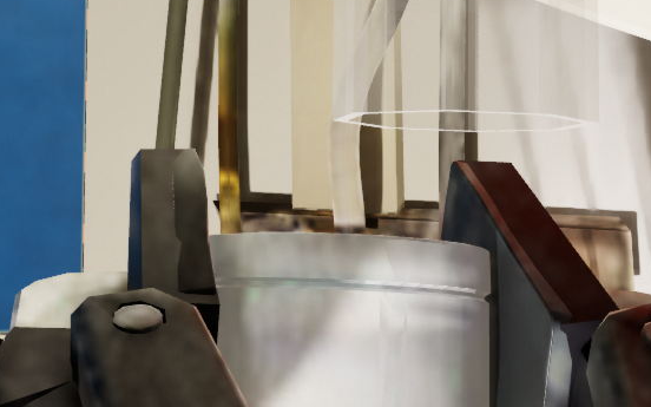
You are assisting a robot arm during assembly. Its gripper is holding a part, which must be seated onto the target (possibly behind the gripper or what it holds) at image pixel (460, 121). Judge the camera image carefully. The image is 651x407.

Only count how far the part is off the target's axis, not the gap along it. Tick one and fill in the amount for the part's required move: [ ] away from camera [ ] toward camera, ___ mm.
Toward camera, 2.5 mm
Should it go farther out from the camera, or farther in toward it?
Farther in toward the camera, 2.5 mm.
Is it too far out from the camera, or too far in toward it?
Too far out from the camera, 2.5 mm.
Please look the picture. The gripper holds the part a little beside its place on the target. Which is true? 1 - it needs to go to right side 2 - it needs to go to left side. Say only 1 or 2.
1
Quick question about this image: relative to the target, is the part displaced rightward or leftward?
It's displaced leftward.
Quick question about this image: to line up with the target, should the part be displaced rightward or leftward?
It should be displaced rightward.
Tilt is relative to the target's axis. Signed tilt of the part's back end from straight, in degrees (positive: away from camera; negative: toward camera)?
-4.9°
